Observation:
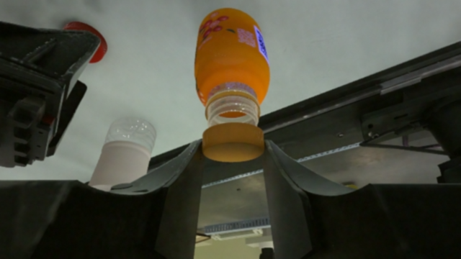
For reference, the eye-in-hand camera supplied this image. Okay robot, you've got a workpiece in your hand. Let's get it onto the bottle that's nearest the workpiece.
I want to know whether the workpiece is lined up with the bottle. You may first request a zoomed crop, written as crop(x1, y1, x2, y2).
crop(180, 70, 280, 170)
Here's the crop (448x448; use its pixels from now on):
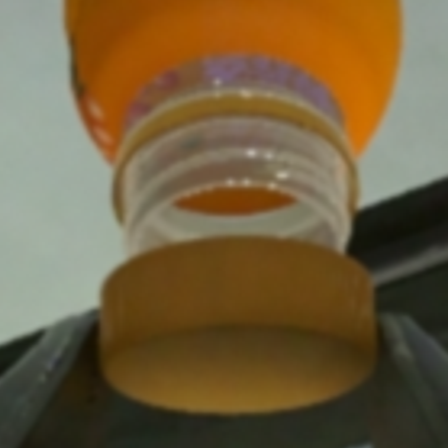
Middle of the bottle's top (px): [237, 255]
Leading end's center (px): [236, 297]
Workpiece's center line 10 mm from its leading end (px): [238, 361]
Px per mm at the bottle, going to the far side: 4.0
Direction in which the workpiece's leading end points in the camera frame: [-0.02, -0.90, 0.43]
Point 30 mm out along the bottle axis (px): [241, 429]
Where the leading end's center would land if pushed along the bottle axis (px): [235, 246]
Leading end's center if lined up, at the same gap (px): [238, 306]
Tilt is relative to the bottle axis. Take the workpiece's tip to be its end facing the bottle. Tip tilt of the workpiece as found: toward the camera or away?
As found, the tip is tilted 12° toward the camera.
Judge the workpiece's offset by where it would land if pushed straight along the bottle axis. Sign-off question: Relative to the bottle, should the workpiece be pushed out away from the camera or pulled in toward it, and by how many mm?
Out away from the camera, 2 mm
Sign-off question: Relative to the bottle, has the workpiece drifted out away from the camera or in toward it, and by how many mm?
In toward the camera, 2 mm
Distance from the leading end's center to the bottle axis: 0.2 cm
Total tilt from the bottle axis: 12°
